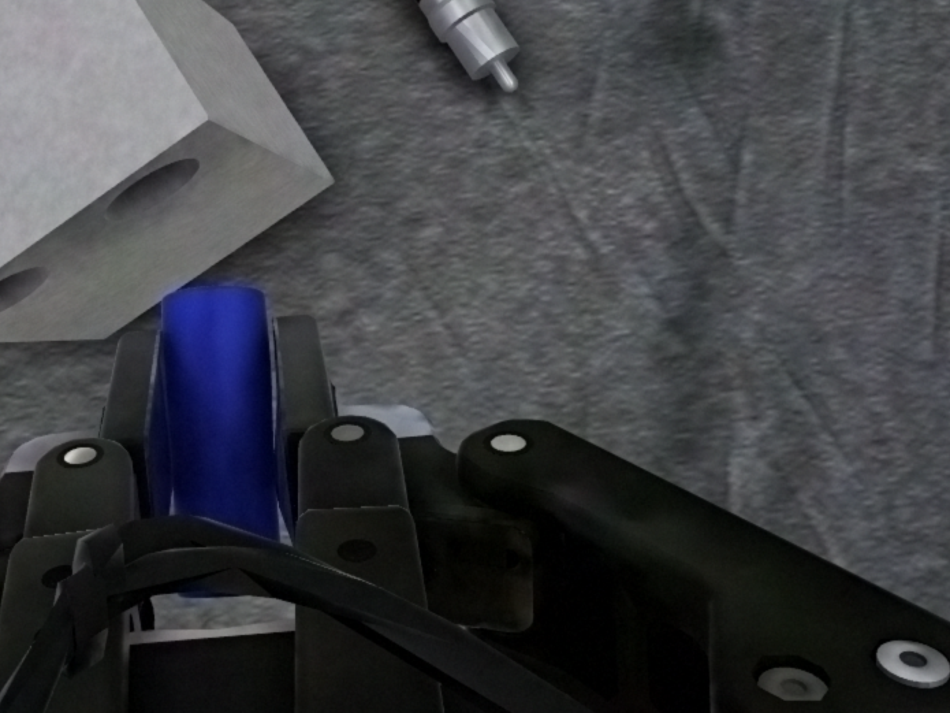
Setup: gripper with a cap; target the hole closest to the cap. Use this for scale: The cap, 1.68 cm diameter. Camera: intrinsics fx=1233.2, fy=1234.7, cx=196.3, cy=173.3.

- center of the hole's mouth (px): [152, 190]
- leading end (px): [212, 294]
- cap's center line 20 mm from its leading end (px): [220, 422]
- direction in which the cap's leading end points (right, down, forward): [-0.06, -0.96, 0.27]
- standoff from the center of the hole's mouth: 20.0 mm
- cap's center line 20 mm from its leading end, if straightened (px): [278, 403]
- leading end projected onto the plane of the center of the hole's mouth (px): [150, 190]
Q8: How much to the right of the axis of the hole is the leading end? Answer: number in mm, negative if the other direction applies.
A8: -0.3
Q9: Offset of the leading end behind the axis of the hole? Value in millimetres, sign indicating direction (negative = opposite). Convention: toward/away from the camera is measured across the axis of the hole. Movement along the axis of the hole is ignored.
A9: -0.2
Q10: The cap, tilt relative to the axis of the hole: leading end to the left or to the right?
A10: right
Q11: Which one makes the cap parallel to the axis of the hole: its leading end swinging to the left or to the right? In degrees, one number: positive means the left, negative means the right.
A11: 27
